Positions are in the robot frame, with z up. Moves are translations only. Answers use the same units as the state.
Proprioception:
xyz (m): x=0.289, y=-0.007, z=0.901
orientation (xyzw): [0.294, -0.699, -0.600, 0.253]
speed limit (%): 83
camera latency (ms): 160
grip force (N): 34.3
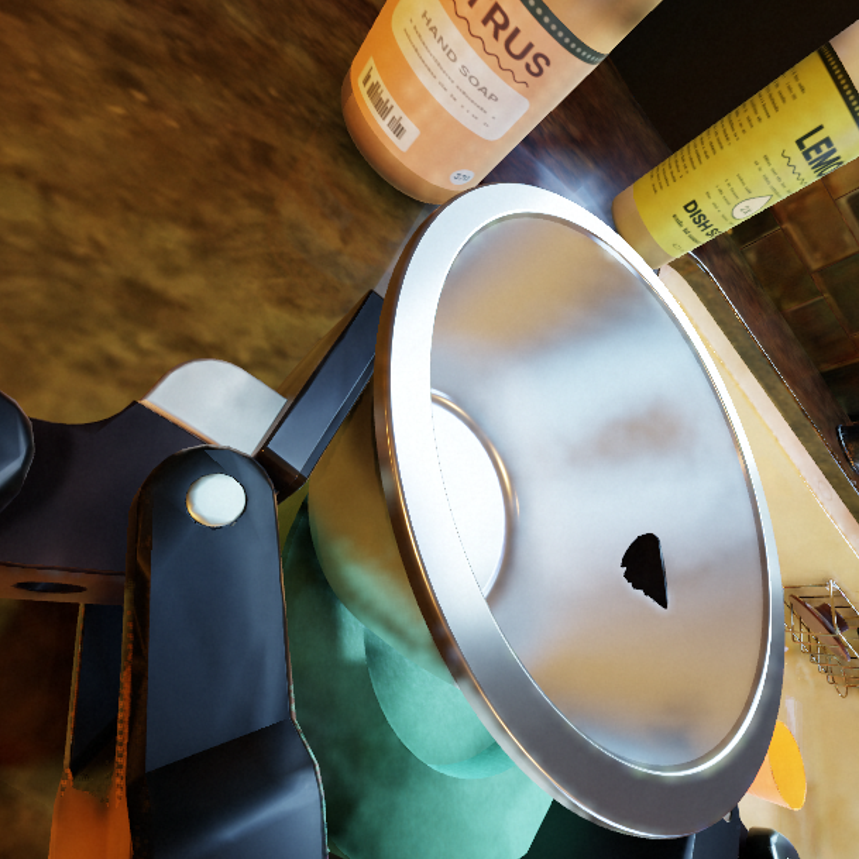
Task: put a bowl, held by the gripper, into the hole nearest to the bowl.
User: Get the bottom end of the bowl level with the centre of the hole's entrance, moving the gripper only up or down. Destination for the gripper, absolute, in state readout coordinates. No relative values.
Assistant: x=0.289, y=-0.007, z=0.901
